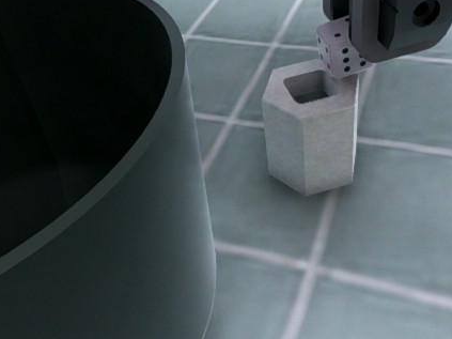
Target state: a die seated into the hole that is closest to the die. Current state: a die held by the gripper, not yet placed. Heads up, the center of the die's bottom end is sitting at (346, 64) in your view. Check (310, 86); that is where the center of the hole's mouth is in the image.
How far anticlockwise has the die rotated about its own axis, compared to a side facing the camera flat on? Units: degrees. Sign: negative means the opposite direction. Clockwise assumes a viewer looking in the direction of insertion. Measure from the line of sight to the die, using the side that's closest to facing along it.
20
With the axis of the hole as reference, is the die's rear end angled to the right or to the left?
left
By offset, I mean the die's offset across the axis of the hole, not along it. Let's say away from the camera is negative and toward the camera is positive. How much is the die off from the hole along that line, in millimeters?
-6.6 mm
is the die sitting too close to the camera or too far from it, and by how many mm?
too far from the camera, 6.6 mm
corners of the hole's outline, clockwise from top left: (280, 79), (323, 68), (342, 93), (296, 105)
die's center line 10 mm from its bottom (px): (343, 31)
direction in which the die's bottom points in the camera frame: [0.22, 0.75, 0.62]
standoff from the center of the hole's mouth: 2.2 mm
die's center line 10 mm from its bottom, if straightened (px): (347, 30)
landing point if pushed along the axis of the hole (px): (346, 71)
